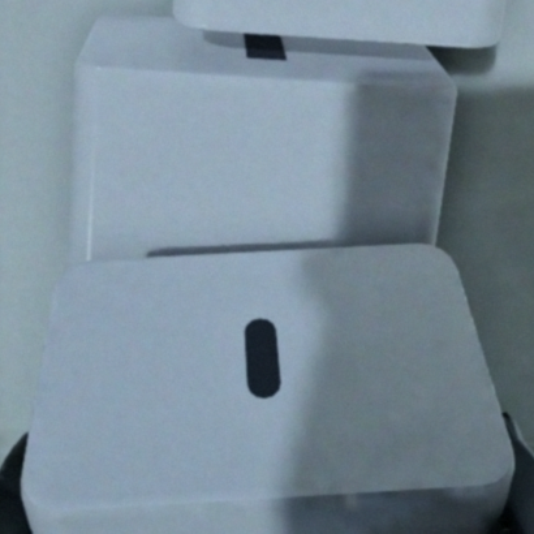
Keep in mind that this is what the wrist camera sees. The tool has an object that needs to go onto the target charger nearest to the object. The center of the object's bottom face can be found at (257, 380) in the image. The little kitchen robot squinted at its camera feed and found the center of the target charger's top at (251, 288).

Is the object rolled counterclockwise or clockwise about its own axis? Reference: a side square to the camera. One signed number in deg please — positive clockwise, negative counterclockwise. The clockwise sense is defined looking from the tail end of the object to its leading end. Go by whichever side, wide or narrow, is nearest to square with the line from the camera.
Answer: 1
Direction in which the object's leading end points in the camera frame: [-0.05, -0.55, 0.84]
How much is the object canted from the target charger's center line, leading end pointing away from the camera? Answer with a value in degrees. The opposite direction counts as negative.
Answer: -18
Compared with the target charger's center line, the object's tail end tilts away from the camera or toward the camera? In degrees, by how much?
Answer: Away, 18°
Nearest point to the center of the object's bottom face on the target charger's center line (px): (256, 350)
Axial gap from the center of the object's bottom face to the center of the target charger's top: 13.5 mm
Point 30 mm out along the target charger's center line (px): (264, 451)
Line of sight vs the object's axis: 54°
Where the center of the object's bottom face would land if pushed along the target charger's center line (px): (252, 315)
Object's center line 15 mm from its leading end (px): (266, 508)
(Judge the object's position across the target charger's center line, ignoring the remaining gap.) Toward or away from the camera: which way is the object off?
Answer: Away from the camera
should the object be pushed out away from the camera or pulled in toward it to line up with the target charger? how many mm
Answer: pulled in toward the camera, 3.8 mm
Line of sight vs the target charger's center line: 30°
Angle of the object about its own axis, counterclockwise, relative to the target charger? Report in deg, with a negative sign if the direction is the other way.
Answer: 7
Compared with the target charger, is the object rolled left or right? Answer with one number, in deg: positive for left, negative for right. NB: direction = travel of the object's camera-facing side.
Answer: 7
